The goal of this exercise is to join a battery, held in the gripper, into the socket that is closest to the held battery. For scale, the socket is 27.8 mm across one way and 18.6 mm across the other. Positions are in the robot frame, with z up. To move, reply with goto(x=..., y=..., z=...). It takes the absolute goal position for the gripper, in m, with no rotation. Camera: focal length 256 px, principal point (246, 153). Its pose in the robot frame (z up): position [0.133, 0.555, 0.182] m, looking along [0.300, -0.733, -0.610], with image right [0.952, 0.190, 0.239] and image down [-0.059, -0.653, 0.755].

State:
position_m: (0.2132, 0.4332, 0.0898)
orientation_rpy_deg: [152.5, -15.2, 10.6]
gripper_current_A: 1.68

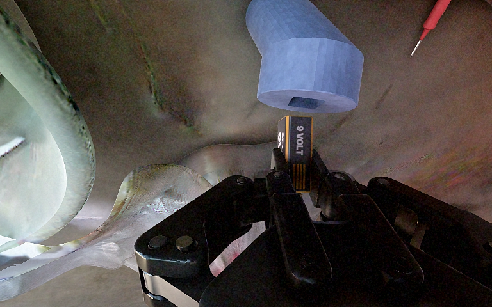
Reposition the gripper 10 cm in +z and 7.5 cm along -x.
goto(x=0.1382, y=0.4332, z=0.1898)

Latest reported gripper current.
1.68 A
